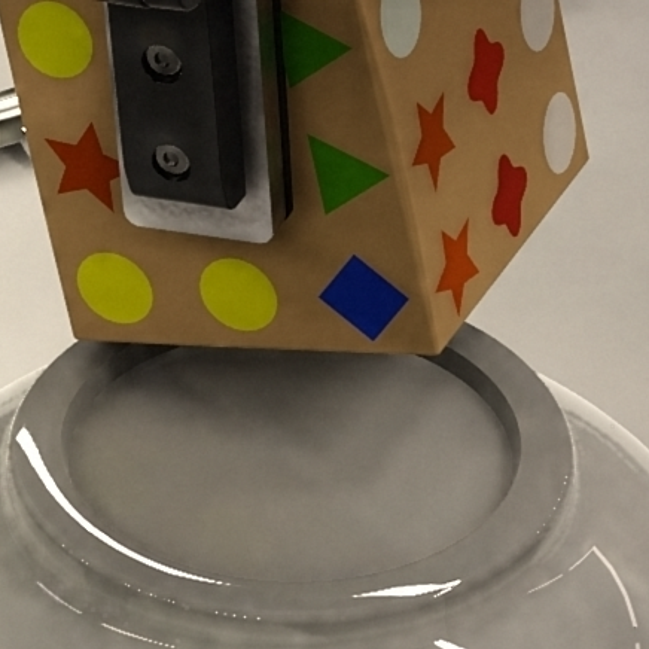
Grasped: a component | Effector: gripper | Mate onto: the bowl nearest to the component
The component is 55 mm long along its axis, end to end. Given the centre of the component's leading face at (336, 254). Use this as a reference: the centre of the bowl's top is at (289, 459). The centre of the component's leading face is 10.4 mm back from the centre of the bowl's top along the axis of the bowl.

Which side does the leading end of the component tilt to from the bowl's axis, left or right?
Right
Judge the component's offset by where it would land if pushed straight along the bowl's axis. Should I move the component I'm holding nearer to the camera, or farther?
I should move it nearer.
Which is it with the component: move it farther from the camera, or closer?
Move it closer to the camera, 32.3 mm.
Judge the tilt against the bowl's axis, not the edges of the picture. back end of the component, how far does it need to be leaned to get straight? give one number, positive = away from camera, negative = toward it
-7°
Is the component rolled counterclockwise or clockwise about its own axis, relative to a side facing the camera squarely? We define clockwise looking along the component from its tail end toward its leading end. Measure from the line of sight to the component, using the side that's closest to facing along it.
Clockwise
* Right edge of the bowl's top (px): (517, 463)
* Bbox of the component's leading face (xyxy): [75, 155, 594, 361]
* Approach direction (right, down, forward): [0.03, 0.80, 0.60]
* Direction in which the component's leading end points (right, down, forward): [0.24, 0.85, 0.47]
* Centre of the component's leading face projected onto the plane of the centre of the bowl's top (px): (335, 317)
